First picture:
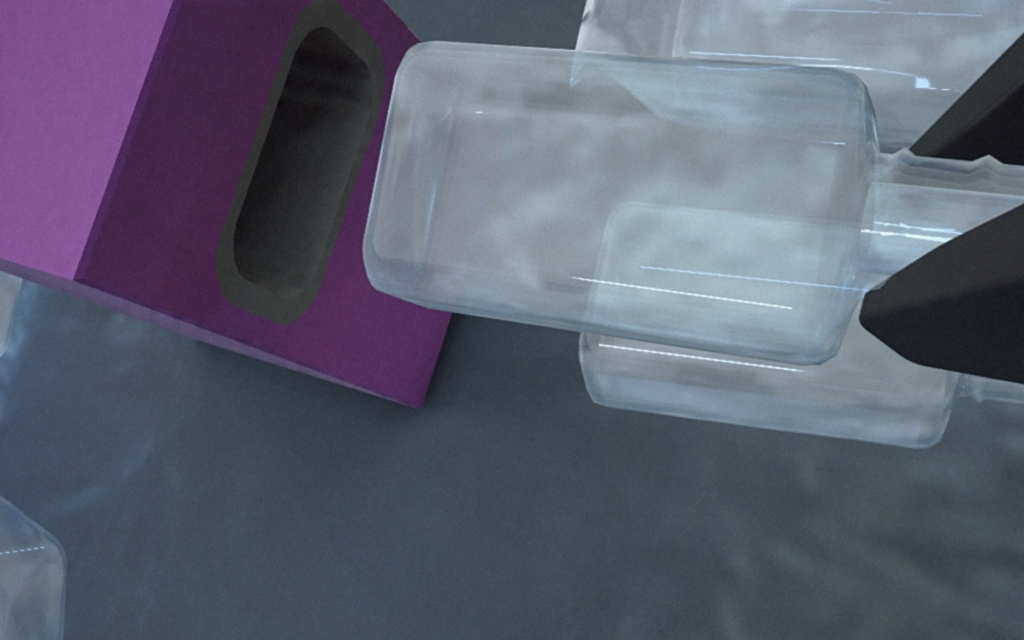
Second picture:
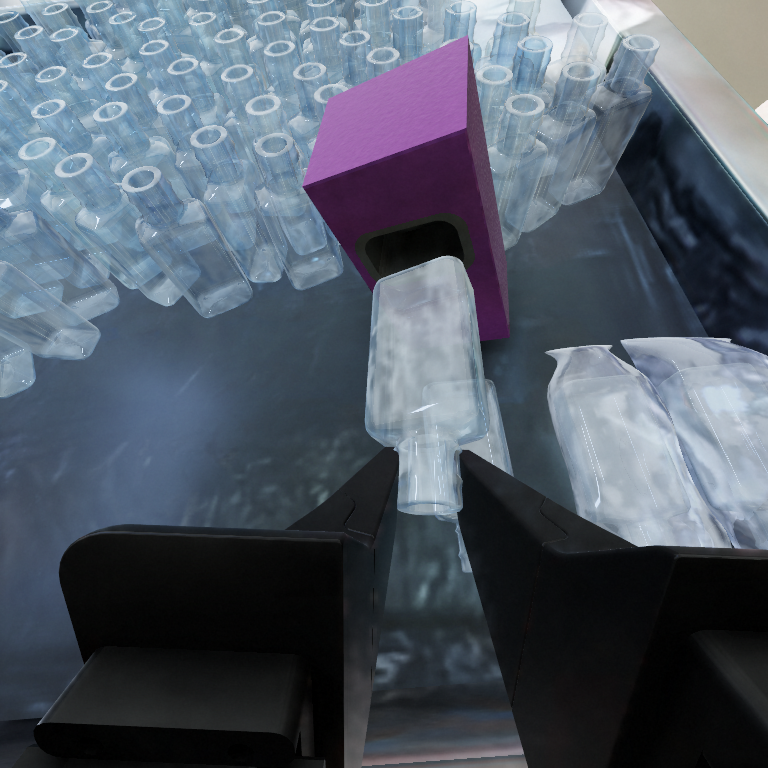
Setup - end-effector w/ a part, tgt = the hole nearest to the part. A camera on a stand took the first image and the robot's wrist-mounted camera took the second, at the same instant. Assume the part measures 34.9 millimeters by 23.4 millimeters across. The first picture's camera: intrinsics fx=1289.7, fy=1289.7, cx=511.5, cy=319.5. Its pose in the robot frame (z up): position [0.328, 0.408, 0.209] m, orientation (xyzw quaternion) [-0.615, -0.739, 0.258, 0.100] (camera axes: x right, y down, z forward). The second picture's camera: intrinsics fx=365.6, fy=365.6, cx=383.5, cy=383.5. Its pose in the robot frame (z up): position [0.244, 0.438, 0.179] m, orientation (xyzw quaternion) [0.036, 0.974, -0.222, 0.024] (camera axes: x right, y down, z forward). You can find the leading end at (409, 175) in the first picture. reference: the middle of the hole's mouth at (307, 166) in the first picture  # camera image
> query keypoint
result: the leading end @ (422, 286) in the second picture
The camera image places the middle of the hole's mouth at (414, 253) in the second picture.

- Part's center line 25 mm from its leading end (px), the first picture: (577, 194)
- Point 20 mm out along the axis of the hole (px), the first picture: (435, 198)
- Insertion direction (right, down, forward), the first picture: [-0.91, -0.25, 0.33]
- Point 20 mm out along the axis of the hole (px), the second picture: (410, 295)
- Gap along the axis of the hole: 13.5 mm
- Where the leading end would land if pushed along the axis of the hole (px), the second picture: (424, 259)
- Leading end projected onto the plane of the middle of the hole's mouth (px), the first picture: (325, 154)
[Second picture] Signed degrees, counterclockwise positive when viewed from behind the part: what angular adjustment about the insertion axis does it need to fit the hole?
-4
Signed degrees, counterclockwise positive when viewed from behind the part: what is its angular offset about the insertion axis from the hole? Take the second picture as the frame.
+4
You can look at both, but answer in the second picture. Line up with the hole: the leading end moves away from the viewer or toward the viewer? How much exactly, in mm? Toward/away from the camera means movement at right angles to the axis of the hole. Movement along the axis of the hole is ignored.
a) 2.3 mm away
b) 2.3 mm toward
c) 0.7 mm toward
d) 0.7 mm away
b
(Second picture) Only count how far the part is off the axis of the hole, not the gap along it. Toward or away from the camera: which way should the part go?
Toward the camera
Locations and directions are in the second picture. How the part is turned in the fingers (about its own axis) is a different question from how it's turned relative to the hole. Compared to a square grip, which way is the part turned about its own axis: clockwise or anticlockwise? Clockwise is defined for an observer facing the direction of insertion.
Anticlockwise
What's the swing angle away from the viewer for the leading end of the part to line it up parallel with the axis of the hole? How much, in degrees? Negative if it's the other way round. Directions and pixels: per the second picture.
-5
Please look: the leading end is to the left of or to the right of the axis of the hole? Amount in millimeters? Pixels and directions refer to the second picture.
4.1 mm right
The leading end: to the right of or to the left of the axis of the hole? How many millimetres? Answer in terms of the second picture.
4.1 mm right
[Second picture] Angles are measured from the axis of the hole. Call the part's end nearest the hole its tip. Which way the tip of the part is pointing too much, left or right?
It points too much to the left.
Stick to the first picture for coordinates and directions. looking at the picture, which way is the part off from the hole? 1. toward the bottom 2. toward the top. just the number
2
